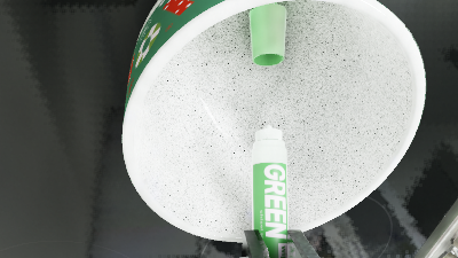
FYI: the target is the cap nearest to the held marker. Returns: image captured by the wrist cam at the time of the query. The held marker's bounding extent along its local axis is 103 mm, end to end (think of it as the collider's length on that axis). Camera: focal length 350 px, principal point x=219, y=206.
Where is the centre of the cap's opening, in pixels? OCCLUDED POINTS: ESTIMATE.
x=268, y=59
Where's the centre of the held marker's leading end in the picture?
x=268, y=125
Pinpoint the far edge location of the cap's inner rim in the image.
x=268, y=65
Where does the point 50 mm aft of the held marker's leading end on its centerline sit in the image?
x=269, y=222
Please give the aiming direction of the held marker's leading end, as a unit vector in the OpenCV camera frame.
[0.00, -1.00, 0.08]
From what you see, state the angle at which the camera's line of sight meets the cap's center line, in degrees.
68°
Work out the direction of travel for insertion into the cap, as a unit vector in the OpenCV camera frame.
[0.00, -1.00, 0.00]
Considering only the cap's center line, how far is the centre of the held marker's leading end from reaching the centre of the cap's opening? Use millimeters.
31.7 mm
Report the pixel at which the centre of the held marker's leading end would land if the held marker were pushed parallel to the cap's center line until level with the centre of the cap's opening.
x=268, y=63
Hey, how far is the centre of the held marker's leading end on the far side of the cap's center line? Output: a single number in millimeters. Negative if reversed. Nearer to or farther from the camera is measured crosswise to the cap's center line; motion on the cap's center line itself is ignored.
4.8
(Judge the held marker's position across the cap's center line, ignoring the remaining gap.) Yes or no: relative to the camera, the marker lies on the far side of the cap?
Yes
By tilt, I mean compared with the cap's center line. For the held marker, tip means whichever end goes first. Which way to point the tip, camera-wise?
Toward the camera.
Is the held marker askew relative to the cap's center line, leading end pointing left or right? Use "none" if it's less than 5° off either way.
none
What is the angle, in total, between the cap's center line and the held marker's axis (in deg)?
5°
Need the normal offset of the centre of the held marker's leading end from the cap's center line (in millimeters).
4.8 mm
